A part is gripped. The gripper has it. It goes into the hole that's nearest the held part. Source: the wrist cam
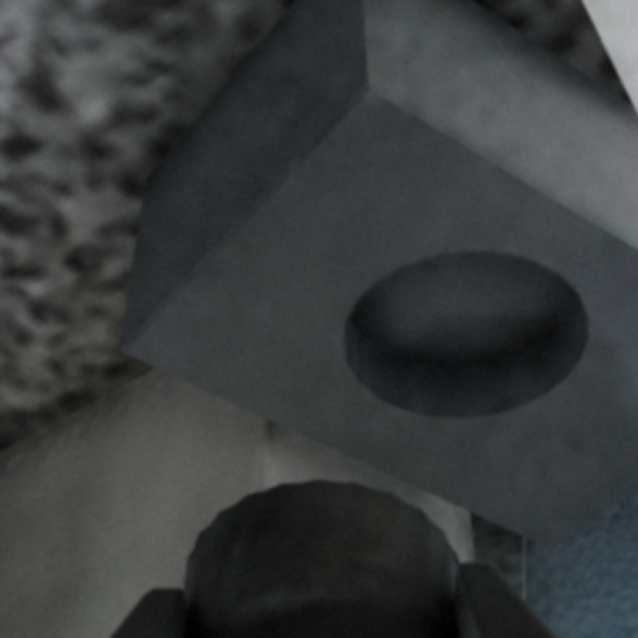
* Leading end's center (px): (322, 576)
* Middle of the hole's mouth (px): (465, 339)
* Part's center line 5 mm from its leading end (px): (322, 620)
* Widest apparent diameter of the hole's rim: 247 px
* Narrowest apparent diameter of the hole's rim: 166 px
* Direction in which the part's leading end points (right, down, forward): [0.01, -0.48, 0.88]
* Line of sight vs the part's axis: 48°
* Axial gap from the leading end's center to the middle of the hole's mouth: 29.7 mm
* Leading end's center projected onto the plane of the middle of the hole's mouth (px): (320, 338)
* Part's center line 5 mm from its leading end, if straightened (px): (323, 626)
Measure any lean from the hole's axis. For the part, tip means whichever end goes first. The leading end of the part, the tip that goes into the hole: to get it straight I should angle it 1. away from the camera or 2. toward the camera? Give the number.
2
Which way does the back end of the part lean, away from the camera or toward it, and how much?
Toward the camera, 10 degrees.
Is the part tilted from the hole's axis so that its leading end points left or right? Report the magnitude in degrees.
0°
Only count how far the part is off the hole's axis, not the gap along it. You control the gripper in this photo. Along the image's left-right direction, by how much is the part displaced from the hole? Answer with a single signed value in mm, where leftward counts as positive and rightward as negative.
+16.2 mm
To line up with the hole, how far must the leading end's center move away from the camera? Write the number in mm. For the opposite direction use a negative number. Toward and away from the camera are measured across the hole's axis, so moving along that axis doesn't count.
1.7
